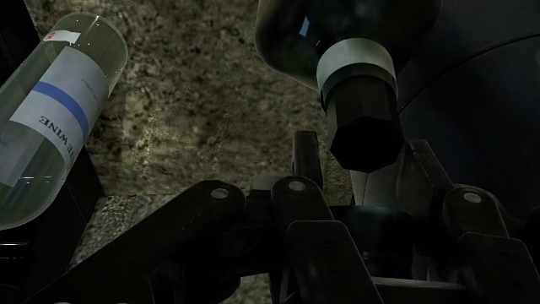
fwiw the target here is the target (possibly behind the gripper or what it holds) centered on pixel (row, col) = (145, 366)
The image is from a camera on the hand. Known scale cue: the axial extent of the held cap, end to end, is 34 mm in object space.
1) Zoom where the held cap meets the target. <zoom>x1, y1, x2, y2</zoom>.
<zoom>240, 40, 490, 290</zoom>
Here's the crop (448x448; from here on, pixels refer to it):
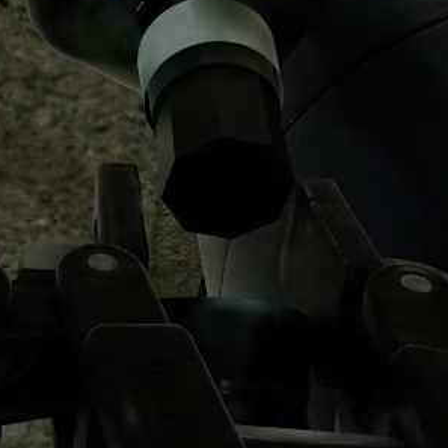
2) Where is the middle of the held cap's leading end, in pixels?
(215, 316)
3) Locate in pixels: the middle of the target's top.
(227, 190)
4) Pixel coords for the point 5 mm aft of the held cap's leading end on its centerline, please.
(214, 345)
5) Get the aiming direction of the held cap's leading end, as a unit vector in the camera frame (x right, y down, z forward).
[0.08, -0.95, 0.30]
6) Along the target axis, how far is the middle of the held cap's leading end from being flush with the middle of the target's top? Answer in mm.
30.9 mm
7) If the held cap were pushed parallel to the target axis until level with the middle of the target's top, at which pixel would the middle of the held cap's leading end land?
(201, 201)
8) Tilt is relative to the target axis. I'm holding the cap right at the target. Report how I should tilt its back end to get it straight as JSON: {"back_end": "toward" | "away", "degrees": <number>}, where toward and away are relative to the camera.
{"back_end": "toward", "degrees": 32}
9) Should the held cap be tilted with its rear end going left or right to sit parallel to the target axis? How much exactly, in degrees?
9° right
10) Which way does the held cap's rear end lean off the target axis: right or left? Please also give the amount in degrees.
9° left
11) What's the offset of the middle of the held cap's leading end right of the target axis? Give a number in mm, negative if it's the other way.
-5.3
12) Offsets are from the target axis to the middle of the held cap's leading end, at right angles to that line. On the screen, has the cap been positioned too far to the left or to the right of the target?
It has been positioned too far to the left.
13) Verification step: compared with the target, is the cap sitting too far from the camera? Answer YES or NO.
YES
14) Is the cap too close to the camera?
No.
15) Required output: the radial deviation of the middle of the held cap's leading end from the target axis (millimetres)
5.5
